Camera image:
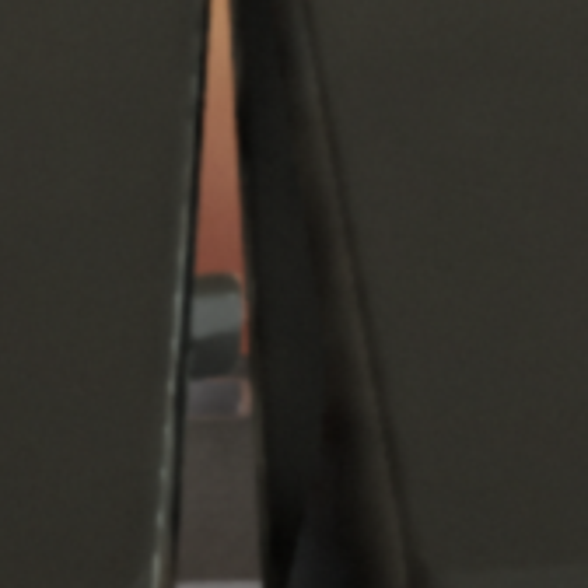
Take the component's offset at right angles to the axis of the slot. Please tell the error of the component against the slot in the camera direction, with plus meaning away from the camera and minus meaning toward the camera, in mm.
+2 mm
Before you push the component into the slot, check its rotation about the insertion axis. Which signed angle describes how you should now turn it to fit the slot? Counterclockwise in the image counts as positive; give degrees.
-10°
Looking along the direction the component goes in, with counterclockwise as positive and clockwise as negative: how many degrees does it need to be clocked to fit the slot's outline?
-10°
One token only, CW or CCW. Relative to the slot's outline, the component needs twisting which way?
CW
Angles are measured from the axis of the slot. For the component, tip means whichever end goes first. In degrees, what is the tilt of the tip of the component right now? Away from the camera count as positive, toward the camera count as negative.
+10°
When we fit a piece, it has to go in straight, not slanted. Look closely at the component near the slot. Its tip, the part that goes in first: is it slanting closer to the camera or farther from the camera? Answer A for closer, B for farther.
B
